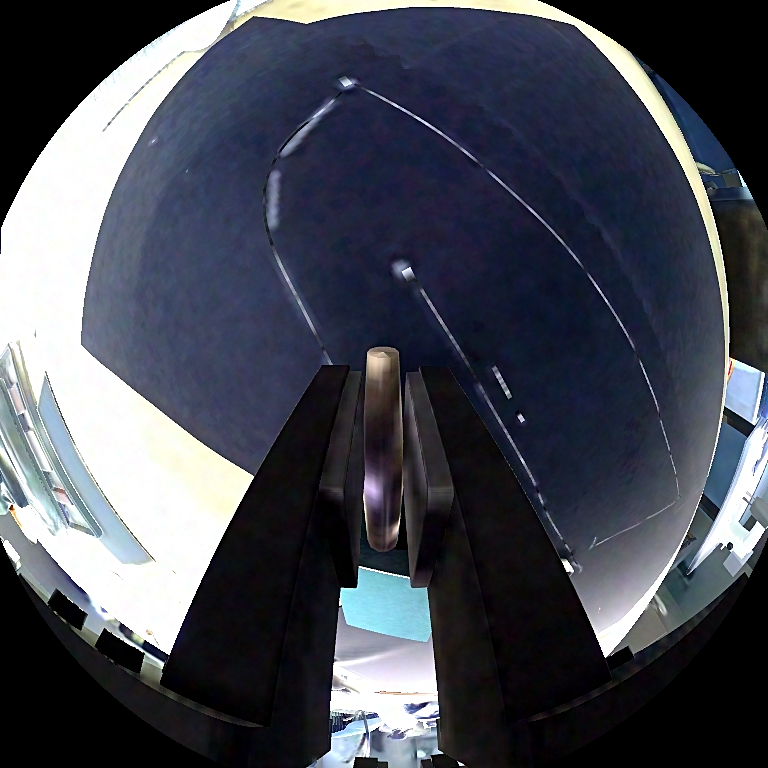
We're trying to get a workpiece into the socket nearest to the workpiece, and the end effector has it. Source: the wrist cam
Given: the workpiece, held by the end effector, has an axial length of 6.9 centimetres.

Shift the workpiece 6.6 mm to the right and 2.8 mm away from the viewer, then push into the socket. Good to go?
Not yet. Tilt the workpiece's back end 8.1 deg away from the viewer, pivoting on its leading end. Then make that move, and guide it straight in.

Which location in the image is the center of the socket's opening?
(401, 536)

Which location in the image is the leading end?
(382, 539)

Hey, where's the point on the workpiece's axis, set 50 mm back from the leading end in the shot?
(382, 428)

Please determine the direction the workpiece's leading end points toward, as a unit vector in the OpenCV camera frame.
[0.00, 0.88, 0.47]

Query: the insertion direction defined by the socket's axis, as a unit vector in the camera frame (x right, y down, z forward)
[0.00, 0.94, 0.34]

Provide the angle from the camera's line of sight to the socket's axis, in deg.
39.4 deg

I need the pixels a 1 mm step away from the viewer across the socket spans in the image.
2.0

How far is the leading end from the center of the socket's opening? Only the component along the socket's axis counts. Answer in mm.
1.3 mm

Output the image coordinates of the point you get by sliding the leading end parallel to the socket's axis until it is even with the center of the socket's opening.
(382, 541)
